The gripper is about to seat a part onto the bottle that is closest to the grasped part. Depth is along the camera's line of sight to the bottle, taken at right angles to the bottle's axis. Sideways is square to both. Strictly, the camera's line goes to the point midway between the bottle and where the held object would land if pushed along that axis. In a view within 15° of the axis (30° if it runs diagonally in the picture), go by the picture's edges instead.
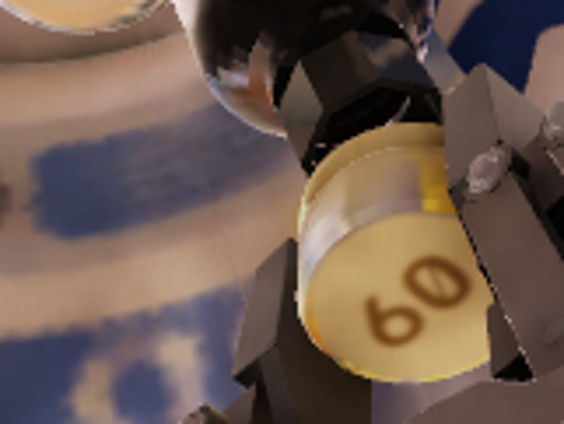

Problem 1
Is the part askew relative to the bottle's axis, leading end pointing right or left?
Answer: Right
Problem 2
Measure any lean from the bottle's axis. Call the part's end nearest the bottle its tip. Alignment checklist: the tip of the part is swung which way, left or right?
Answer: right
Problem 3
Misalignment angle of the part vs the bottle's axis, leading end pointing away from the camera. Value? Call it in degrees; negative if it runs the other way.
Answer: +8
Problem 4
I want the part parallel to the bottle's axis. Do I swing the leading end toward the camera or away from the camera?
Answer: Toward
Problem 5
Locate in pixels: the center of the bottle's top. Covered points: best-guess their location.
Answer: (381, 149)
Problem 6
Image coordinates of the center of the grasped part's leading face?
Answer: (410, 210)
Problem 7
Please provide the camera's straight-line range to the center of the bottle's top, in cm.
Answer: 16.2 cm
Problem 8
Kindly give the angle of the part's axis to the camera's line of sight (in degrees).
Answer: 37 degrees
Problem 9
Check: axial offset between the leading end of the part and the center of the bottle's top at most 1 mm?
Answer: No
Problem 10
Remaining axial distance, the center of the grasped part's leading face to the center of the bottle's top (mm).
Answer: 13.8 mm
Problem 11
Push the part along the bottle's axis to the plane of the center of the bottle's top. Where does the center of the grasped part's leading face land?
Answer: (377, 149)
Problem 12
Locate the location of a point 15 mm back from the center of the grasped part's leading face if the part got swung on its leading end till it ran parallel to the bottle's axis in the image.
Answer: (454, 289)
